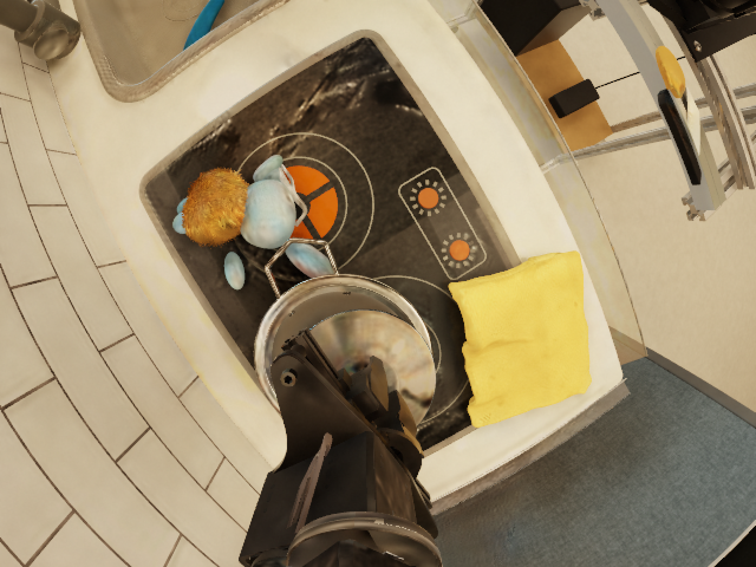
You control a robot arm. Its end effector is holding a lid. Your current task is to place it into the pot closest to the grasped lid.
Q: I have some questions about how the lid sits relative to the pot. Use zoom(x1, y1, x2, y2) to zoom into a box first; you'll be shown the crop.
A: zoom(240, 190, 570, 520)
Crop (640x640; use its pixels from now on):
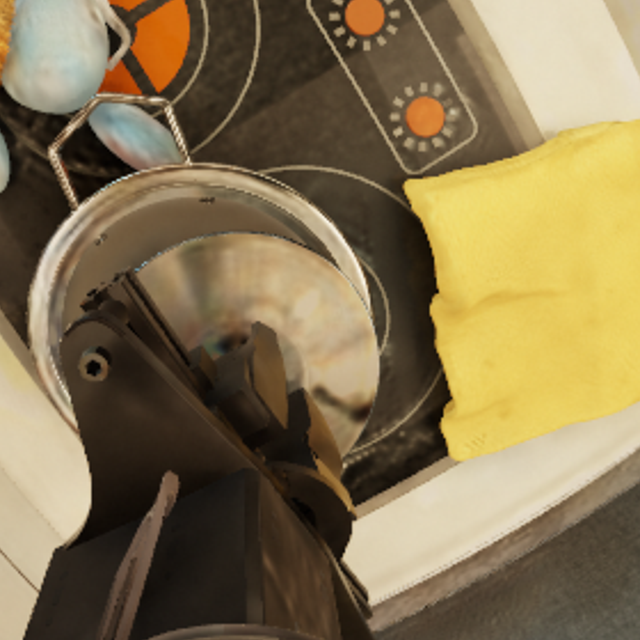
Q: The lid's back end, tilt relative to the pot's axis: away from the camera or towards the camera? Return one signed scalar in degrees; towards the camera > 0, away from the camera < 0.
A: 7
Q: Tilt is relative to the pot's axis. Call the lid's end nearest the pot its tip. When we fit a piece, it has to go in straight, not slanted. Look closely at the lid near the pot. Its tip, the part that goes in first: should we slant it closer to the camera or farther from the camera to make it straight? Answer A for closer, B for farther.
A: A
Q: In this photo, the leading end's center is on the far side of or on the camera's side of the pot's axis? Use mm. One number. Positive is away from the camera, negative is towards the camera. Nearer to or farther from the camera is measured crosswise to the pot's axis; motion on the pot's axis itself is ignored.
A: 5.1
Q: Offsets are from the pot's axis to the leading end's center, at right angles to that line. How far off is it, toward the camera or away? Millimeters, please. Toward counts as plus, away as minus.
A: -5.1 mm
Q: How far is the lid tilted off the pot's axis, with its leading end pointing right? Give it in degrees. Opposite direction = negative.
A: -11
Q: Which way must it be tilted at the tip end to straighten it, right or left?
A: right
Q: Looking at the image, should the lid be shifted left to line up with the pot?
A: Yes
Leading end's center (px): [236, 381]
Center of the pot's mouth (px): [198, 340]
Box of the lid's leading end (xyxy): [83, 230, 378, 513]
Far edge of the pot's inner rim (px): [192, 469]
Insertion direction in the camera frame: [-0.04, -0.17, 0.99]
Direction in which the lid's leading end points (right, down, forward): [-0.23, -0.06, 0.97]
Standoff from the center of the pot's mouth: 15.2 mm
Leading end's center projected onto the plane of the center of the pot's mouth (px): [236, 359]
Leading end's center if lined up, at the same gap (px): [195, 361]
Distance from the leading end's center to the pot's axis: 12.5 mm
